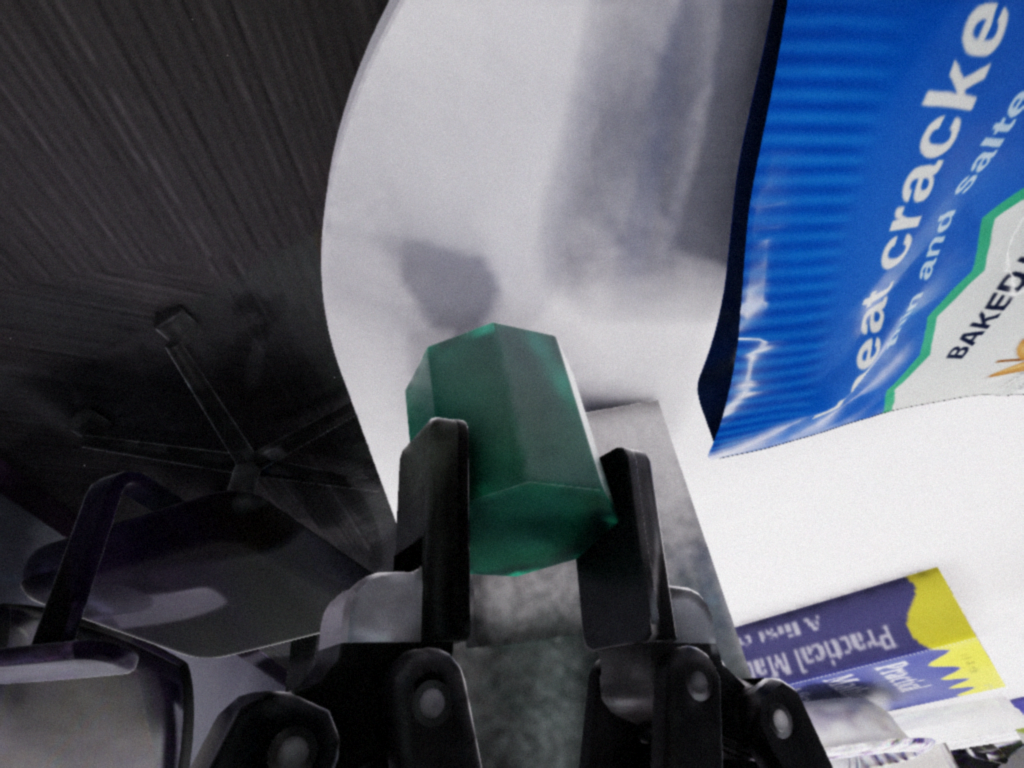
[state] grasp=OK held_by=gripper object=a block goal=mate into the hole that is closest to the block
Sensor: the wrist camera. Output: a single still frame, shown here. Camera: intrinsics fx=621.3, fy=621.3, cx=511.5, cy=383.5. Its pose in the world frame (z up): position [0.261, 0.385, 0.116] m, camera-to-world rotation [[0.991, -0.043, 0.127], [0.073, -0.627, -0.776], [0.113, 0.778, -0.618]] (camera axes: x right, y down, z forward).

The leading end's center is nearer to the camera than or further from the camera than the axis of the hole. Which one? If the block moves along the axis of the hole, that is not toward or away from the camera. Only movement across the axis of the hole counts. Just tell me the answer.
Further
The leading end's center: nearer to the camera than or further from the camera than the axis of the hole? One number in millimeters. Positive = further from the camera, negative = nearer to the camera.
+2
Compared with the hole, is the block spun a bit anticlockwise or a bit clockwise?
anticlockwise
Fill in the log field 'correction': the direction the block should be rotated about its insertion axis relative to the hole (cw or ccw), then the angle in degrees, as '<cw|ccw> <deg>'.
cw 3
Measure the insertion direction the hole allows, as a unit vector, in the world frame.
[0.20, -0.98, 0.00]
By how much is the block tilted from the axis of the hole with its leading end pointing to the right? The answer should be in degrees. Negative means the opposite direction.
+12
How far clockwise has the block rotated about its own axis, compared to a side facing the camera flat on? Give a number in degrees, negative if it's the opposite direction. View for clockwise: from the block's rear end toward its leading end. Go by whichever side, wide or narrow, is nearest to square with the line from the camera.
+21
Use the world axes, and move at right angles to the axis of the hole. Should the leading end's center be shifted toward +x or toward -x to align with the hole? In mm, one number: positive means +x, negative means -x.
-4
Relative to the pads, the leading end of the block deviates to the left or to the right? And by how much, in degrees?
46 degrees right
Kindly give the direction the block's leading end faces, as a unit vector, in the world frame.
[0.40, -0.92, -0.01]
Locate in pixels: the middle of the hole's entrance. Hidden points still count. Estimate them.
(530, 558)
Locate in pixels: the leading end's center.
(531, 488)
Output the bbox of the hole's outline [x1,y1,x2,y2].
[454, 478, 619, 652]
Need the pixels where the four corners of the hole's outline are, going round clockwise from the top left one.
(454, 501), (586, 478), (619, 626), (465, 652)
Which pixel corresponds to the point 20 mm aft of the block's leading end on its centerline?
(503, 449)
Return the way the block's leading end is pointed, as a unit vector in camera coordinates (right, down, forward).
[0.33, 0.55, 0.77]
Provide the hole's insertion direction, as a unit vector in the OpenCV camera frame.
[0.13, 0.60, 0.79]
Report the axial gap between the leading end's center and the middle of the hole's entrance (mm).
35
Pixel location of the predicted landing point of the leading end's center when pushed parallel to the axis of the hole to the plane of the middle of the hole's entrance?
(544, 547)
